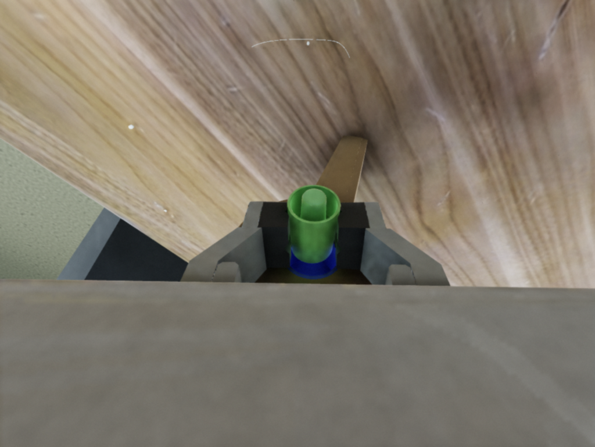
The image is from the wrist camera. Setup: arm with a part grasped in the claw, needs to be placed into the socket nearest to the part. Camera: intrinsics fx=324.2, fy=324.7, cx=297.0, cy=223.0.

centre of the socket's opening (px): [312, 253]
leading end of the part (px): [311, 246]
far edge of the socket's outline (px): [313, 234]
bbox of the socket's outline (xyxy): [285, 233, 338, 275]
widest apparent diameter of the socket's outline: 53 px
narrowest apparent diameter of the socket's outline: 41 px
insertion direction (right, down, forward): [-0.02, 0.69, 0.72]
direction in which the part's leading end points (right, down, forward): [0.00, 0.64, 0.77]
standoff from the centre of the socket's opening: 1 mm
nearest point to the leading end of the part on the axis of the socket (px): [312, 251]
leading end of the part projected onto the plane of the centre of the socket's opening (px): [311, 248]

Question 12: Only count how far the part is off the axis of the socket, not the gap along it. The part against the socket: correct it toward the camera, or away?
toward the camera

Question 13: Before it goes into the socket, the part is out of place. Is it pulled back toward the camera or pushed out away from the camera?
Pushed out

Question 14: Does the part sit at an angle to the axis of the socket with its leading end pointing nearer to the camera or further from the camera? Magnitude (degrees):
5° further
